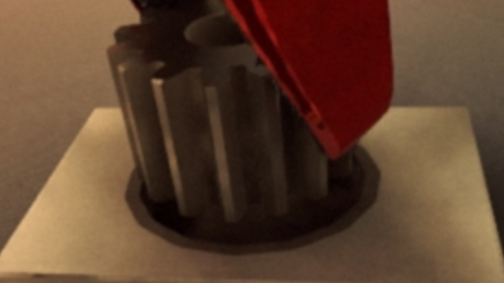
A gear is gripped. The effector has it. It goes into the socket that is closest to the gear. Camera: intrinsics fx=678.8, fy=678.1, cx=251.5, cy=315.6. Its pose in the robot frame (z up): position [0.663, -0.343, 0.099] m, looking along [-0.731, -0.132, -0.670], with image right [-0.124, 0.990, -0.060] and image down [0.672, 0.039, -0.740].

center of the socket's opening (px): (252, 178)
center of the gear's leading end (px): (246, 158)
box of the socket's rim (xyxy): [140, 126, 364, 244]
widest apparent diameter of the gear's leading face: 220 px
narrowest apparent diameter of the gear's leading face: 113 px
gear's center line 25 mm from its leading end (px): (230, 29)
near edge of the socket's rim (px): (257, 244)
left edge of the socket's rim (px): (139, 186)
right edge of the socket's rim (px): (364, 169)
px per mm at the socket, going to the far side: 2.6
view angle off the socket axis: 59°
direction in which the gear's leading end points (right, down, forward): [0.10, 0.72, 0.69]
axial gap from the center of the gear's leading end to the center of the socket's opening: 3 mm
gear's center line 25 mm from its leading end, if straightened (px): (237, 27)
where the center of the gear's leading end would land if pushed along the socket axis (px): (247, 173)
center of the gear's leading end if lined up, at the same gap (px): (250, 162)
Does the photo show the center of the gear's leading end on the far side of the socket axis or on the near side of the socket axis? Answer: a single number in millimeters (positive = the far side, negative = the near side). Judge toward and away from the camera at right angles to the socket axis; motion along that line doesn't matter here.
2
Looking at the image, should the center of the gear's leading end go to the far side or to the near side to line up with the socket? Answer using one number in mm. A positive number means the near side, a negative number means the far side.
2
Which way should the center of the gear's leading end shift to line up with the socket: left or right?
right
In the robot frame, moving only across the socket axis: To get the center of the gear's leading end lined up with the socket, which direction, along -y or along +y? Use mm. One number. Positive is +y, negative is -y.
1
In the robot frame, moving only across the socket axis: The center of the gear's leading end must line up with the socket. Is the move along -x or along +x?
+x
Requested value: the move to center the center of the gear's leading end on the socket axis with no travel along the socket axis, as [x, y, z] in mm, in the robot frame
[1.7, 1.1, 0.0]
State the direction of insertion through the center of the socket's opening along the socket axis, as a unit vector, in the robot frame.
[0.00, 0.00, -1.00]
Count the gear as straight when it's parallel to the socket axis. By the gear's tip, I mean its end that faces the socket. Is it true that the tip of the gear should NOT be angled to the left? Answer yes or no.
no
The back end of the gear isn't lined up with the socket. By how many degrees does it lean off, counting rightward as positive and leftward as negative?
-3°
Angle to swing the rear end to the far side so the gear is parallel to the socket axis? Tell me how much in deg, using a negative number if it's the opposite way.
1
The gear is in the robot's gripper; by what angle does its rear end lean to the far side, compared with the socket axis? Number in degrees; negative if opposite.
-1
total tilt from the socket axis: 3°
